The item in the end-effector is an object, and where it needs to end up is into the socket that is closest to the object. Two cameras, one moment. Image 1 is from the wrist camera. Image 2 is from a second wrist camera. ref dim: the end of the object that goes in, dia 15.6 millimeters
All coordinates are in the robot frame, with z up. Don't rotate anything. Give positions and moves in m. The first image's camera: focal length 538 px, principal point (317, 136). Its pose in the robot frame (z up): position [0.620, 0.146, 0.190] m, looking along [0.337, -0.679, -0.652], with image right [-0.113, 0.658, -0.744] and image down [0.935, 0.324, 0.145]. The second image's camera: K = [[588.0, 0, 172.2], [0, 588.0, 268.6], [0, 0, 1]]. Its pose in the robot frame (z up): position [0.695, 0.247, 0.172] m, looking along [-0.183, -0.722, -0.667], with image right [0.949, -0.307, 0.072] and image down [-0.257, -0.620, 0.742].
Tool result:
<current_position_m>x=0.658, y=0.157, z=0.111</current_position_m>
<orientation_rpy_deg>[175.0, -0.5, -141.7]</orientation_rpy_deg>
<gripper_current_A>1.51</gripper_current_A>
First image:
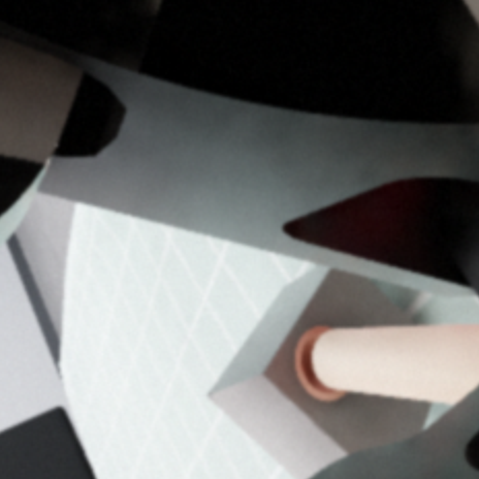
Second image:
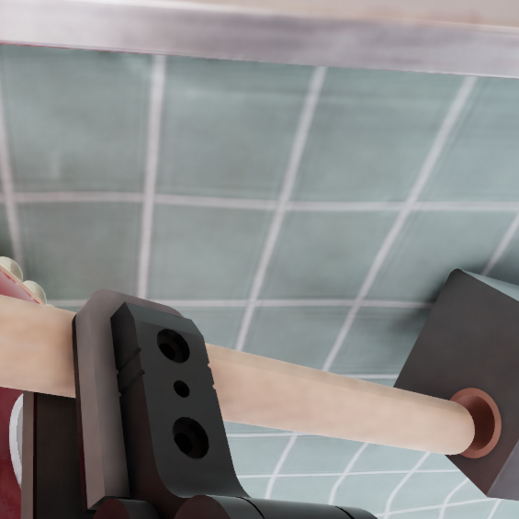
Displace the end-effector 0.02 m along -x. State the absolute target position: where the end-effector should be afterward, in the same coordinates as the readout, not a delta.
x=0.638, y=0.157, z=0.111
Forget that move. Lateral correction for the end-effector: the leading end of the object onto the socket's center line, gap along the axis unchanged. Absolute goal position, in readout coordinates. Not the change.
x=0.659, y=0.158, z=0.108
